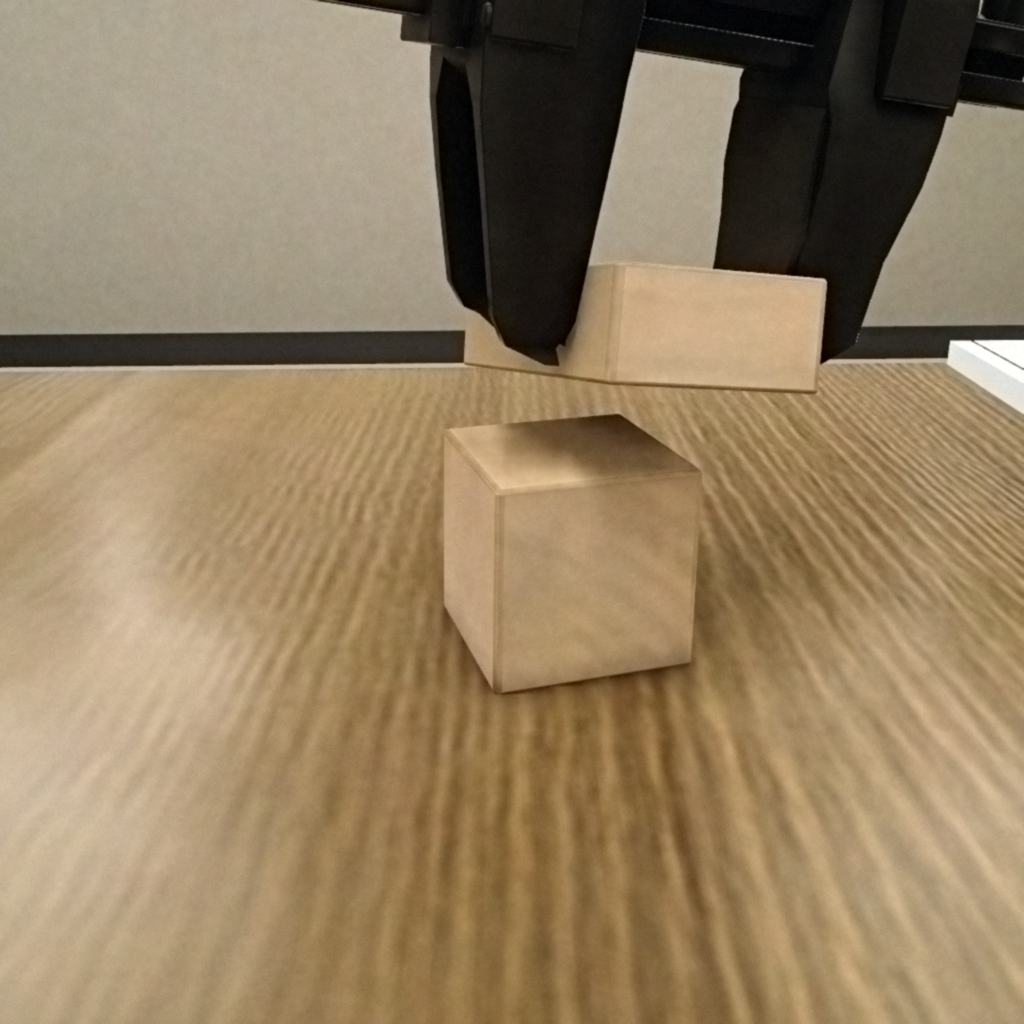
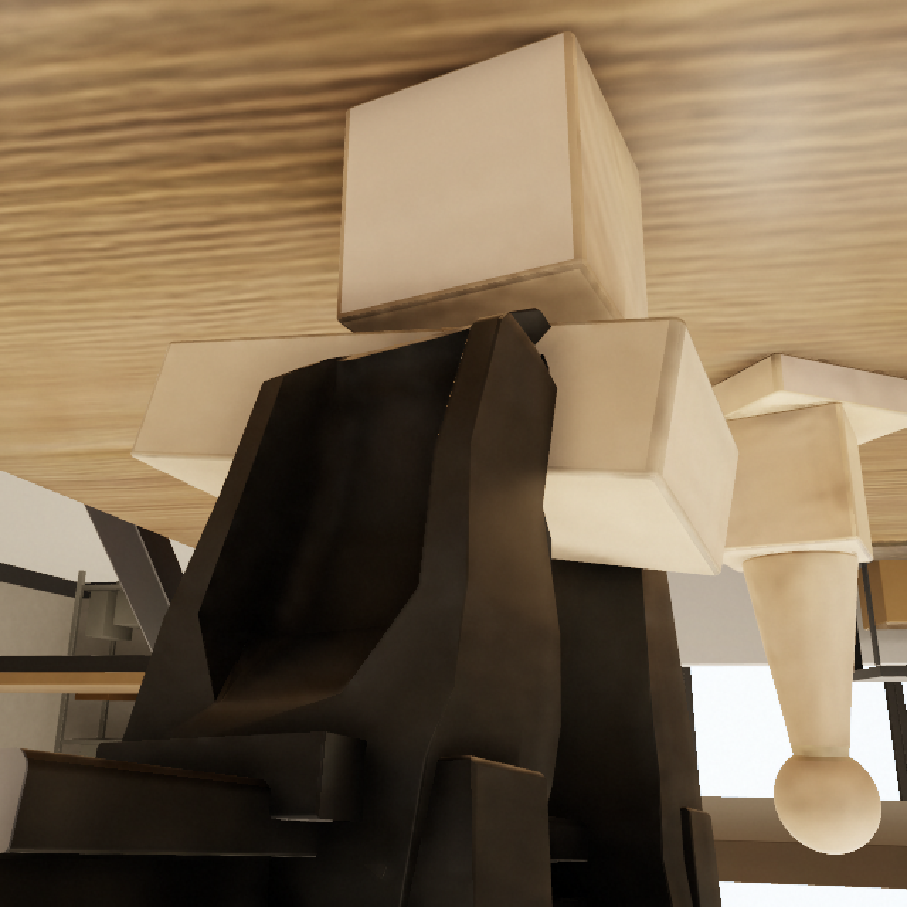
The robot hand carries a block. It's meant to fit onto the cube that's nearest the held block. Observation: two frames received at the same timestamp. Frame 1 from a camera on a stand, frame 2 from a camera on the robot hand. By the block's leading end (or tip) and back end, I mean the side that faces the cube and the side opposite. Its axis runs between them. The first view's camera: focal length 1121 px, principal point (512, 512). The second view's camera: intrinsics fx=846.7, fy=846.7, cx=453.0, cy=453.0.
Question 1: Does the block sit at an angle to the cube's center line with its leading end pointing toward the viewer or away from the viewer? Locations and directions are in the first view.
toward
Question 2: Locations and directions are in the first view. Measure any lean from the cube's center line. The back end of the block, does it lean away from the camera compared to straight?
Yes
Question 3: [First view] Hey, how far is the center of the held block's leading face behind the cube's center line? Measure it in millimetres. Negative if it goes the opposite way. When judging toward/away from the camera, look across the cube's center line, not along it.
6
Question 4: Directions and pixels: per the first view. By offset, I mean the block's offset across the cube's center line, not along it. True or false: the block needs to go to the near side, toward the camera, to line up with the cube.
True
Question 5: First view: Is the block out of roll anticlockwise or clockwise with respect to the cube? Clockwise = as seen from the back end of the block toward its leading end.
anticlockwise
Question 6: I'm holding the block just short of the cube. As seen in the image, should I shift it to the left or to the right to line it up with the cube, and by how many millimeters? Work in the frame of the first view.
To the left, 7 mm
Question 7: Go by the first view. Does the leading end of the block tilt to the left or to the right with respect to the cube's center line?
left
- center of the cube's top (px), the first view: (565, 447)
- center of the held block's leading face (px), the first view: (615, 377)
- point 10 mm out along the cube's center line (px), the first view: (566, 379)
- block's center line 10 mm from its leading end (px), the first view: (620, 307)
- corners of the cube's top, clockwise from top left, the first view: (440, 427), (621, 411), (706, 470), (496, 492)
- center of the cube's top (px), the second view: (501, 345)
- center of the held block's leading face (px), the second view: (444, 393)
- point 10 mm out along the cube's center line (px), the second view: (502, 423)
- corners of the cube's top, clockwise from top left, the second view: (328, 321), (585, 262), (655, 367), (444, 403)
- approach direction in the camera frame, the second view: [0.01, -0.95, 0.30]
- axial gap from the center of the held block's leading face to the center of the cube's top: 9 mm
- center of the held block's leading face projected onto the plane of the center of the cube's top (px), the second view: (445, 322)
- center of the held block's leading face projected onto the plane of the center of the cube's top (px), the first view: (613, 435)
